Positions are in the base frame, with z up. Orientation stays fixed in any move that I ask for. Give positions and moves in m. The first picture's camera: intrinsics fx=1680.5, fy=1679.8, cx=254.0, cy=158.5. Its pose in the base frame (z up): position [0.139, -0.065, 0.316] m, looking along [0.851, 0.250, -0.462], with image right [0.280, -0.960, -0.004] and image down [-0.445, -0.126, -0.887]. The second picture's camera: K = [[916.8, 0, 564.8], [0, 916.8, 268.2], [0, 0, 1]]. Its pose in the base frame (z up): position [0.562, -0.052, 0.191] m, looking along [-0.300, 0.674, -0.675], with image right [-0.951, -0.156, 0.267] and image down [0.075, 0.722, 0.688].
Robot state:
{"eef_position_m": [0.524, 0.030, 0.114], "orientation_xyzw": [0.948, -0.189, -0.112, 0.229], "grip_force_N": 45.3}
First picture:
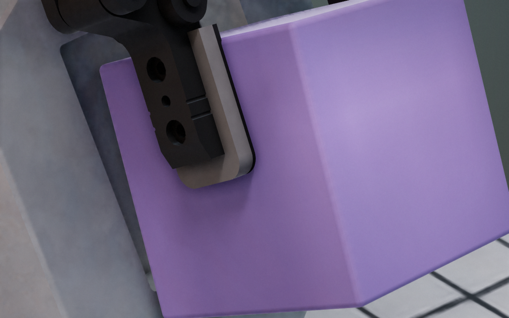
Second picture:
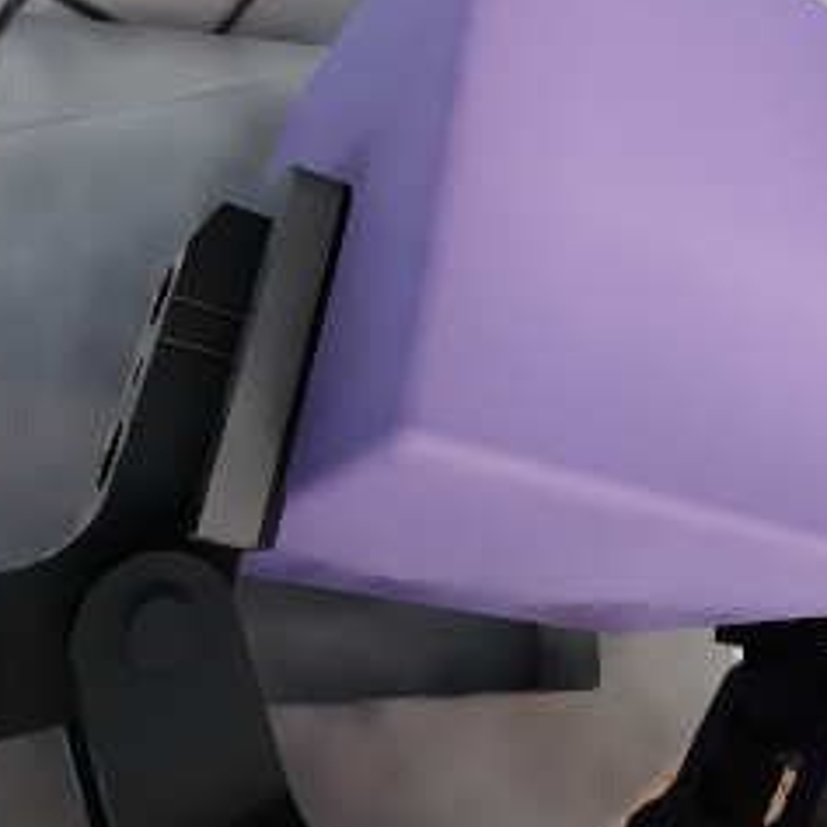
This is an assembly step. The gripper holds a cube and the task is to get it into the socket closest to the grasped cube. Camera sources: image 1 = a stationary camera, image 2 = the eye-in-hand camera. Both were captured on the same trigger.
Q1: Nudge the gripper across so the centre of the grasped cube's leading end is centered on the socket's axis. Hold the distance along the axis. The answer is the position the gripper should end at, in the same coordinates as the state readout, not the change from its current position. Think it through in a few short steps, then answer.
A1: Now at [0.524, 0.030, 0.114]
Move by [0.005, 0.003, 0.011]
x: 0.524 + 0.005 = 0.529
y: 0.030 + 0.003 = 0.033
z: 0.114 + 0.011 = 0.125
Final answer: [0.529, 0.033, 0.125]
